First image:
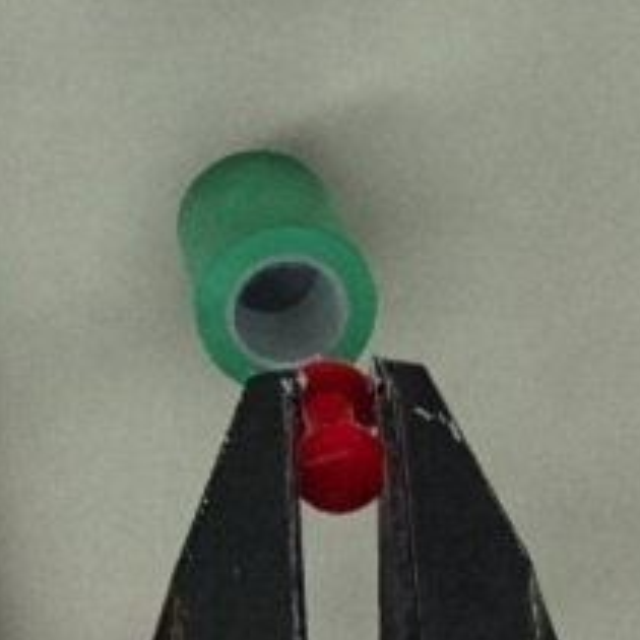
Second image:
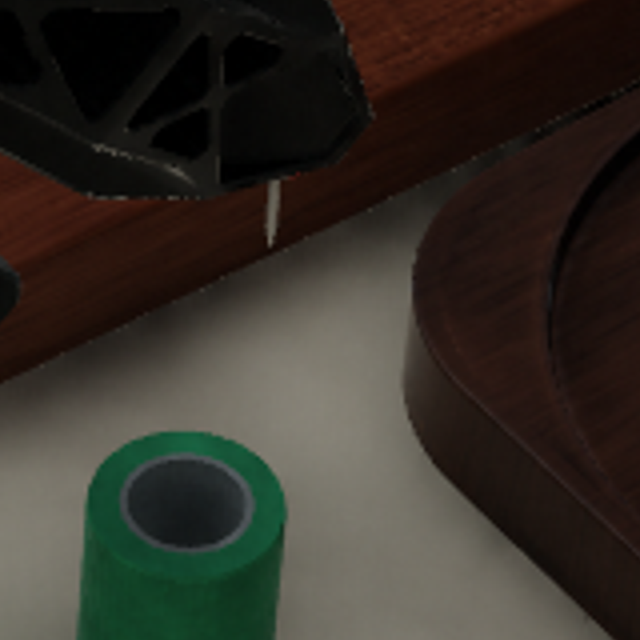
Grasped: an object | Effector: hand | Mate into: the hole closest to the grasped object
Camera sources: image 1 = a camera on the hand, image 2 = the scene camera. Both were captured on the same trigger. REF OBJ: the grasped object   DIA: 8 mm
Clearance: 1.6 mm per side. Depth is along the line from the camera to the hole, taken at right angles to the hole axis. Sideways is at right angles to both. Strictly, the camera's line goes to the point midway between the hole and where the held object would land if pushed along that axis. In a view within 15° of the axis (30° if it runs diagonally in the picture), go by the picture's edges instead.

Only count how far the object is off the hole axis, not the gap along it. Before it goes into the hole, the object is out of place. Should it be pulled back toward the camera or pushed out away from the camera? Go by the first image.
Pushed out

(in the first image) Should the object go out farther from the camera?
Yes

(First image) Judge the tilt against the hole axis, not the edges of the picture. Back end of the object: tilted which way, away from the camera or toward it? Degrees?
Toward the camera, 3°

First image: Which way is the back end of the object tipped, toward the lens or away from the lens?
Toward the lens

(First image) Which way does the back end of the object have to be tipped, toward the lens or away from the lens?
Away from the lens

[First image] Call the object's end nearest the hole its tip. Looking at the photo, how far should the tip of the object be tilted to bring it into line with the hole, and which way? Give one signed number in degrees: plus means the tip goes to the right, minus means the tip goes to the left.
-4°
